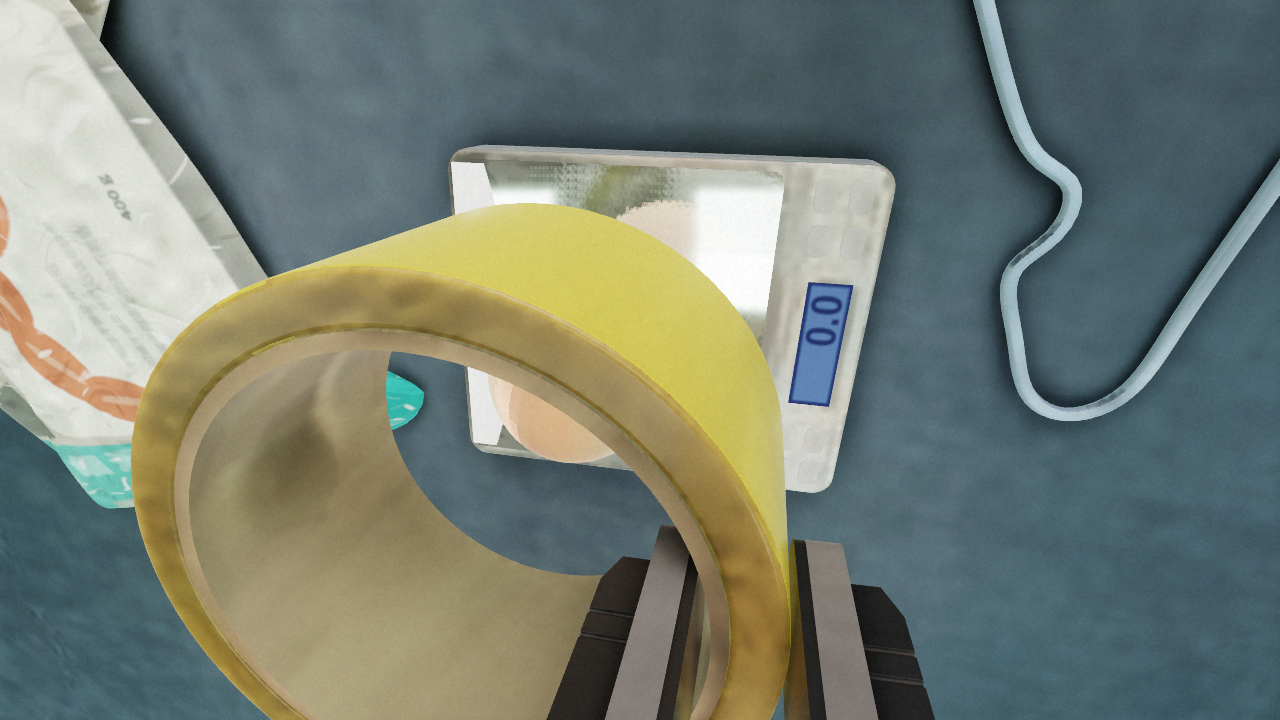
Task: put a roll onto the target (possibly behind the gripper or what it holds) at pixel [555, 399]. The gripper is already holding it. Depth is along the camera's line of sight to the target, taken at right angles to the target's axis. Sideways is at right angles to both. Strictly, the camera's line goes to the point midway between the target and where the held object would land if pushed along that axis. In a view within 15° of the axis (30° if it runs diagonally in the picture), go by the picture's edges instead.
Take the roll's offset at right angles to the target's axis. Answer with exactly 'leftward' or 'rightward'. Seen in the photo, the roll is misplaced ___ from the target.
rightward
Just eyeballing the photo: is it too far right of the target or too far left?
It's too far right.
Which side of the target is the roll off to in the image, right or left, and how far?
Right, 3 mm
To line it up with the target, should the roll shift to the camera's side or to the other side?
the camera's side
